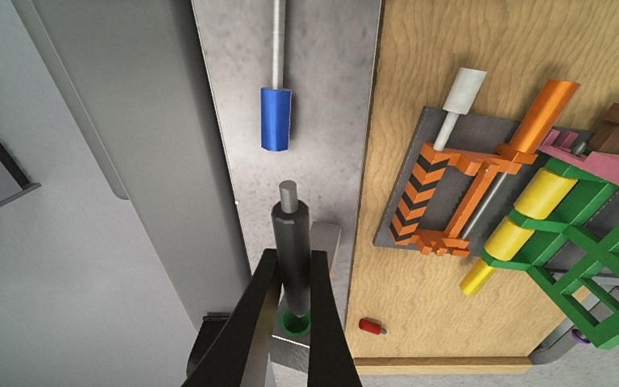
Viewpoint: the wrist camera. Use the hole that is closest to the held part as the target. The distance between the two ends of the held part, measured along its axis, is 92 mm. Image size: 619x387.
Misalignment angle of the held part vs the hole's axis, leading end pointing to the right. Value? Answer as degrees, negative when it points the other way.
3
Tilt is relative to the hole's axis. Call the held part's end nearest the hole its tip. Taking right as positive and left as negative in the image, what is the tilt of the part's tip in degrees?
3°
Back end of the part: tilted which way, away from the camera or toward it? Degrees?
Toward the camera, 6°
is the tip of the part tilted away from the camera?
yes
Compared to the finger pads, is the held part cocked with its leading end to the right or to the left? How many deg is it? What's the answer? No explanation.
0 degrees
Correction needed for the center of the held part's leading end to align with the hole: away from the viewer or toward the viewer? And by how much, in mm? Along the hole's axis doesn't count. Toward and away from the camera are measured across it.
Away, 4.4 mm
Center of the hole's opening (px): (296, 319)
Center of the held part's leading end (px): (300, 312)
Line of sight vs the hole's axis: 30 degrees
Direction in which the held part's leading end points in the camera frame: [0.02, 0.79, 0.62]
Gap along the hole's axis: 14.8 mm
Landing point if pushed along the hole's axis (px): (300, 326)
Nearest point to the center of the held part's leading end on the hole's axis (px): (296, 305)
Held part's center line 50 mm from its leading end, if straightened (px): (301, 250)
